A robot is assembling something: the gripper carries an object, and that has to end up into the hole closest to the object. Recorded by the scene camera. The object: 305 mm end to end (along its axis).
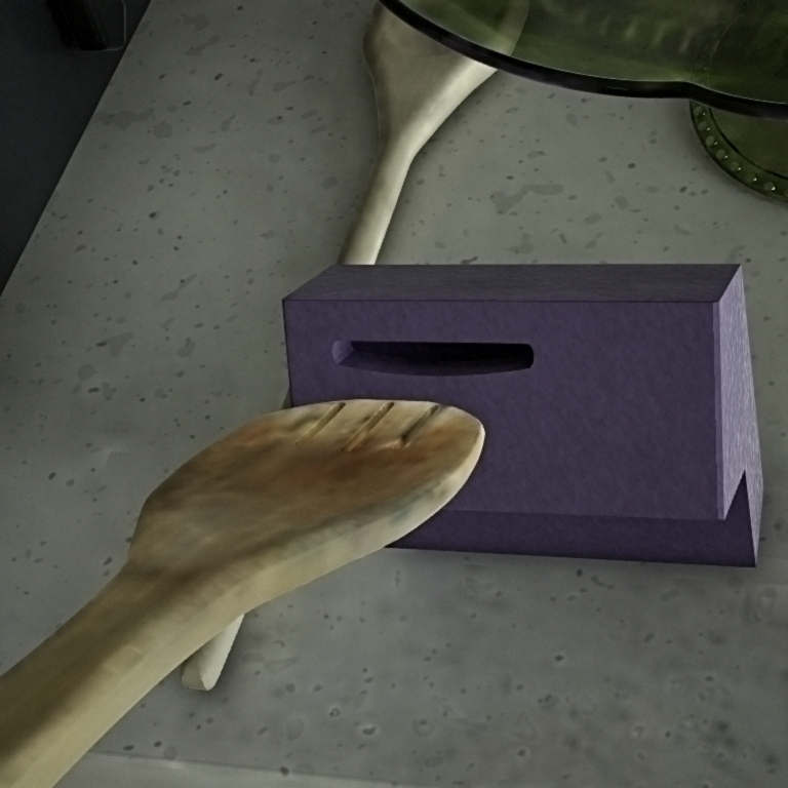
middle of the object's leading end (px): (395, 406)
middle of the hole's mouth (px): (431, 359)
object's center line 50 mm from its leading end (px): (307, 487)
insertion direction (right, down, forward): [0.30, -0.29, 0.91]
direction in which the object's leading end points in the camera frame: [0.33, -0.30, 0.90]
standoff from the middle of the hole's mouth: 0.0312 m
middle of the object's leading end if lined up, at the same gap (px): (389, 399)
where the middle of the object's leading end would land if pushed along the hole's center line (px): (436, 365)
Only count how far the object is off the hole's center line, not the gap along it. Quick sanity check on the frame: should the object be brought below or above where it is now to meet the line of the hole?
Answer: Above
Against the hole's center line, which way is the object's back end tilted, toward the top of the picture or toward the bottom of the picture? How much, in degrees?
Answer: down, 1°
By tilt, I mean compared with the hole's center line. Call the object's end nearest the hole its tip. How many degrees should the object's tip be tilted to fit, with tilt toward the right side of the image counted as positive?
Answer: -2°
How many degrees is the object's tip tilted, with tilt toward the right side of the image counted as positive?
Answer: 2°
